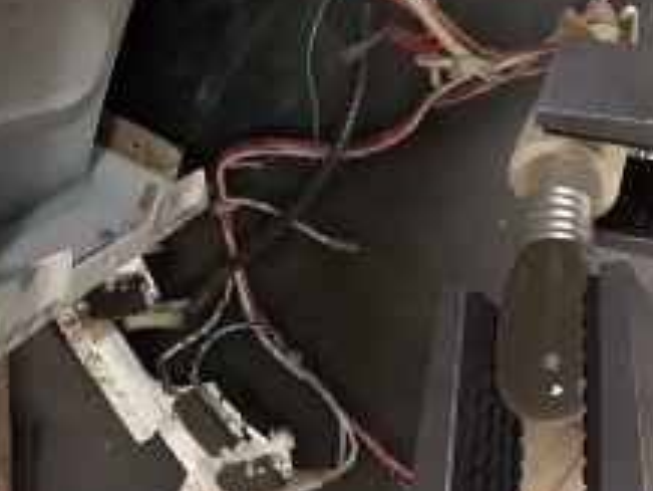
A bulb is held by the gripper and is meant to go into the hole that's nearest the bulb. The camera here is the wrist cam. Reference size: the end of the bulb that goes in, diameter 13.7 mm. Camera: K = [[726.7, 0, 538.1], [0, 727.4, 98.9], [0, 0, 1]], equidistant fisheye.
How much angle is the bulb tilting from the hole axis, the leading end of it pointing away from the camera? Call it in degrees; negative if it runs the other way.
-5
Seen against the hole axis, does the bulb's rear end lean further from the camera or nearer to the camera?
further
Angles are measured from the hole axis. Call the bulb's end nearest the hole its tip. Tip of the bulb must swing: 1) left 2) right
2
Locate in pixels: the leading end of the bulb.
(557, 185)
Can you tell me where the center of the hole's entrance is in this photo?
(561, 184)
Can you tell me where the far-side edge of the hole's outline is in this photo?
(553, 210)
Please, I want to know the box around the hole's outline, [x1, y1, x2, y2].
[522, 154, 601, 212]
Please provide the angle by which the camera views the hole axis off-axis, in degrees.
46°
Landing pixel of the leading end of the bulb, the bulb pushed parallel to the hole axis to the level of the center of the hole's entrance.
(559, 177)
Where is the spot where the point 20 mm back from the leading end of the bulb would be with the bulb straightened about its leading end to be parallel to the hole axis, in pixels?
(531, 267)
